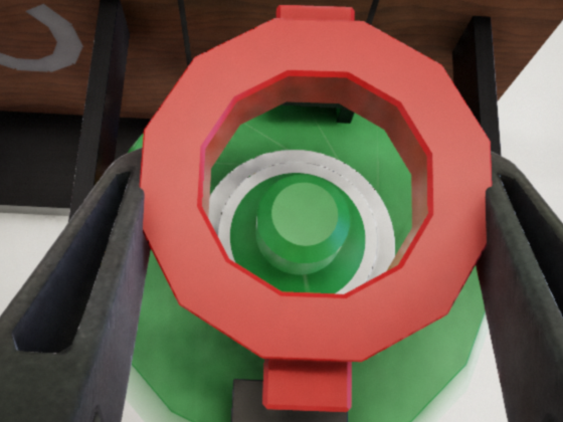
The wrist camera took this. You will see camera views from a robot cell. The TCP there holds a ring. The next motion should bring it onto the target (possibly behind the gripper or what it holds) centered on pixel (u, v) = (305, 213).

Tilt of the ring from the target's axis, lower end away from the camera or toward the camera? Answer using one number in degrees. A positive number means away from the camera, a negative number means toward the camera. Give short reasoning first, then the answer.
If it were straight, the ring would be seen about 20° from end-on
It's seen about 14° from end-on
Its top leans 20 - 14 = 6° toward the camera, so its lower end points away from the camera
Answer: 6

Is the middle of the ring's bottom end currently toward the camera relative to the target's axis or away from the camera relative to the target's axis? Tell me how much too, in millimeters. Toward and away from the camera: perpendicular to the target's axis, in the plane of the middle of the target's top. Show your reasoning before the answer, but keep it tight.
Lower end at [310, 198], target at [305, 213]
Gap along the axis ≈ 8.6 mm
Pushed straight on, it lands at [306, 212]
Its miss has a component of 1.4 px away from the camera
Scale that way ≈ 4.5 px/mm
Offset = 1.4 / 4.5 = 0.3 mm
Answer: Away, 0.3 mm
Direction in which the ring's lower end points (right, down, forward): [0.00, 0.21, 0.98]
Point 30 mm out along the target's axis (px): [322, 157]
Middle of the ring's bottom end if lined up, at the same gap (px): [309, 199]
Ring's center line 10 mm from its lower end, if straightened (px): [316, 180]
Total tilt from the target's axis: 6 degrees
